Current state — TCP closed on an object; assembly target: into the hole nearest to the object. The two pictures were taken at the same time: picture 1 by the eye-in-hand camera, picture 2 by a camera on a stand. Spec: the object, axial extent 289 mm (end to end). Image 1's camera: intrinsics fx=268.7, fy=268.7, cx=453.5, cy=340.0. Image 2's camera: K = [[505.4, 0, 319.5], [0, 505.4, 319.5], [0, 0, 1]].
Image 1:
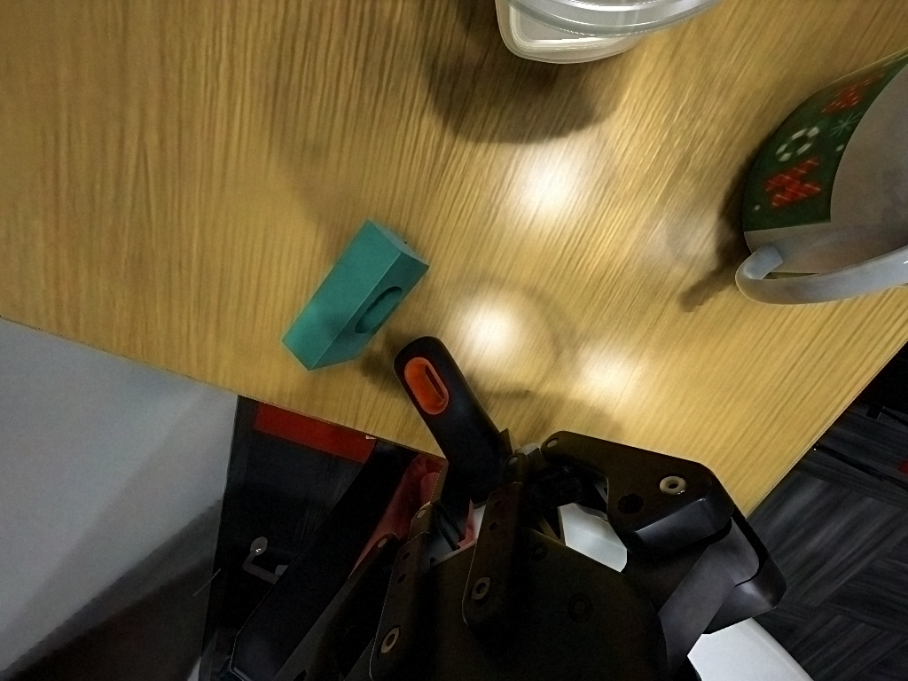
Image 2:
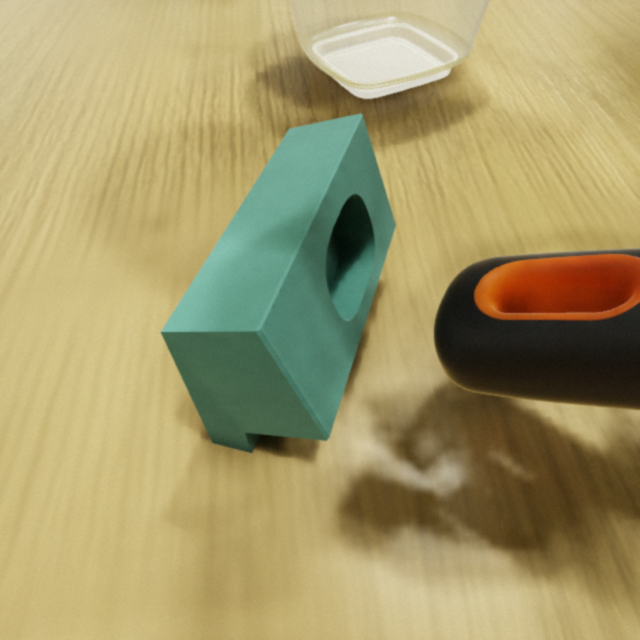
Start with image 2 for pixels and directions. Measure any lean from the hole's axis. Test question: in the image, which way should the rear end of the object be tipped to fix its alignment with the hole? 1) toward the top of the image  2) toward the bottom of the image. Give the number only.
1

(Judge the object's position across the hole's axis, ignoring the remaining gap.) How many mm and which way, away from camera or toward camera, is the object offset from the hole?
7 mm away from the camera.

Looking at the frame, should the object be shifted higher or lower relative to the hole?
Higher

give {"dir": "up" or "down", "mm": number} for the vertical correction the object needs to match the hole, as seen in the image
{"dir": "up", "mm": 18}

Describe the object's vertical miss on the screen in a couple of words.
Too far down

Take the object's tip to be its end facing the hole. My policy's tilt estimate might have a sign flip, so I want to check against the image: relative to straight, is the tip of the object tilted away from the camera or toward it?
The tip is tilted away from the camera.

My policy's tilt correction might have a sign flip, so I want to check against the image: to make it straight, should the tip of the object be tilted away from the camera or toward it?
The tip should be tilted toward the camera.
